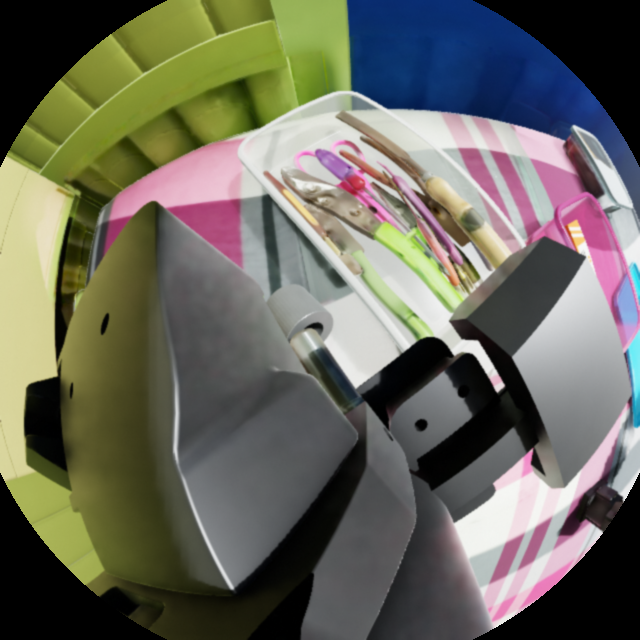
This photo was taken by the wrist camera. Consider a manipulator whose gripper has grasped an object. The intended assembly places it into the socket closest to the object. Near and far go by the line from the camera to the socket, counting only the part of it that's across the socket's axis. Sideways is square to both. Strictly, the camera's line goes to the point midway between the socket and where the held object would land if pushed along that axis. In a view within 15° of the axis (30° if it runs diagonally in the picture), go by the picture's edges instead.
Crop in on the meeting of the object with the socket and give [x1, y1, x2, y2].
[250, 300, 380, 430]
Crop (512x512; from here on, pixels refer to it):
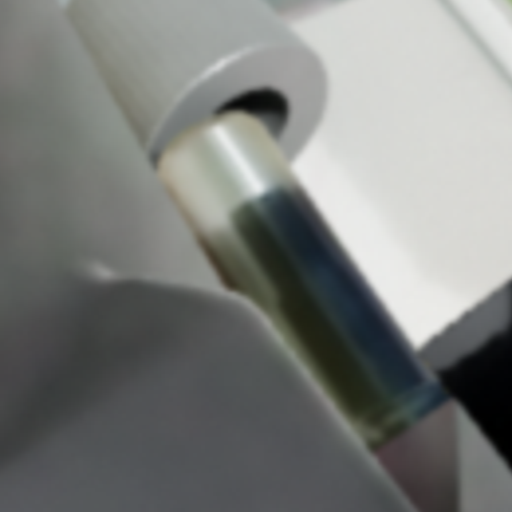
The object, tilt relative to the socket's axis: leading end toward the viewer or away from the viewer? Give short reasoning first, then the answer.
If it were straight, the object would be seen about 55° from end-on
It's seen about 61° from end-on
Its tail end leans 61 - 55 = 6° away from the viewer, so its leading end points toward the viewer
Answer: Toward
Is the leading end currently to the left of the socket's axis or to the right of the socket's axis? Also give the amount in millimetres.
Left, 6.1 mm
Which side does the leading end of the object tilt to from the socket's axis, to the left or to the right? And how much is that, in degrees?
Right, 7°
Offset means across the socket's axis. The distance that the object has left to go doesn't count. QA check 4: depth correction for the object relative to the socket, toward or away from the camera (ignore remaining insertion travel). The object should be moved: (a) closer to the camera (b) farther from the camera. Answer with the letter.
b
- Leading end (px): [207, 148]
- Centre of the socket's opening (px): [240, 135]
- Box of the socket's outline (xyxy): [190, 88, 289, 180]
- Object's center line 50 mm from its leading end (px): [357, 385]
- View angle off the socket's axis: 56°
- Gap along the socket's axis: 2.9 mm
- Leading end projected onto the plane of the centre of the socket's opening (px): [198, 138]
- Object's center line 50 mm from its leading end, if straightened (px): [384, 355]
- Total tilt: 9°
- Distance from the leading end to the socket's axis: 10.1 mm
